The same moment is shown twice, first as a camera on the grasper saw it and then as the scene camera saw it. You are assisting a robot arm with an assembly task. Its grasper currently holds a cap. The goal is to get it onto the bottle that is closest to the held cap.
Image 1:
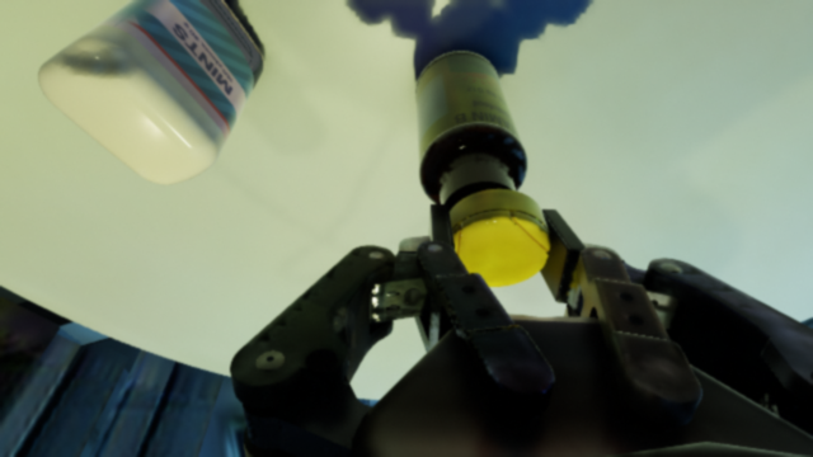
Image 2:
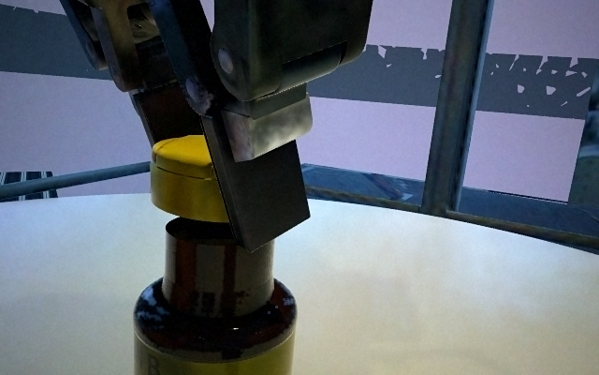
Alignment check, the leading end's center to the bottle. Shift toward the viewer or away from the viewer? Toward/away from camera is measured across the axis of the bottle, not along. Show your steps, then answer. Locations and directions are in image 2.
Image 2: leading end at (219, 199), bottle at (221, 227)
Image 1: leading end at (493, 225), bottle at (480, 211)
Let g be the gap along the axis, d the offset away from image 2's camera, and s the offset to the right in image 2
s ≈ -1.2 mm
In image 2 it looks 8.2 mm out along the axis: 0.95 g + 0.31 d = 8.2
In image 1 it looks 4.0 mm across the axis (right is positive): 0.69 d - 0.72 s = 4.0
Solving: g = 7.1 mm, d = 4.5 mm
So: toward
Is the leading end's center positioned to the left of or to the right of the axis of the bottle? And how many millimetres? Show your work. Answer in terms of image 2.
Leading end at (219, 199), bottle at (221, 227)
Gap along the axis ≈ 7.2 mm
Pushed straight on, it lands at (218, 222)
Its miss has a component of 4.0 px to the left
Scale that way ≈ 3.36 px/mm
Offset = 4.0 / 3.36 = 1.2 mm
So: 1.2 mm left
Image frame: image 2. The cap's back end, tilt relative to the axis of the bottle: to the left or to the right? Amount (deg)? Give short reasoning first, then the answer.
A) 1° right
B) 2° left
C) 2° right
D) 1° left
Leading end at (219, 199)
10 mm back along its center line: (221, 167)
If it were straight, that would be at (220, 167)
The difference has a component of 1.0 px to the right
At about 3.4 px/mm, that's 1.0 / 3.4 = 0.3 mm
Its back end leans asin(0.3 / 10) = 2° that way, so its leading end points to the left
So: C
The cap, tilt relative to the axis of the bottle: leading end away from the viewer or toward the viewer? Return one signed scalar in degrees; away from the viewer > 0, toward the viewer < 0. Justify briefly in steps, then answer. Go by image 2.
If it were straight, the cap would be seen about 76° from end-on
It's seen about 73° from end-on
Its back end leans 76 - 73 = 3° toward the viewer, so its leading end points away from the viewer
So: 3
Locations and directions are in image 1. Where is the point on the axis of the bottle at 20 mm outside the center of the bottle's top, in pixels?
(487, 247)
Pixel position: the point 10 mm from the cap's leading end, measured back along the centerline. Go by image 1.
(495, 244)
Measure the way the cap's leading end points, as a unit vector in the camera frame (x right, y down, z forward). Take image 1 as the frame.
[0.05, -0.72, 0.69]
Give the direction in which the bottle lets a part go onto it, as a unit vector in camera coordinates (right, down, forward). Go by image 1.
[-0.01, -0.72, 0.69]
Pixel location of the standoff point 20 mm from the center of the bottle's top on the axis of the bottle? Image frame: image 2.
(224, 160)
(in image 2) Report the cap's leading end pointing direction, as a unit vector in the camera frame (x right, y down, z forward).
[-0.12, 0.96, 0.26]
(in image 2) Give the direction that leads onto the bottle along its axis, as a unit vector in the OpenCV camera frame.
[-0.08, 0.97, 0.21]
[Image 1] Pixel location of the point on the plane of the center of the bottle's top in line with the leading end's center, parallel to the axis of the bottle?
(490, 213)
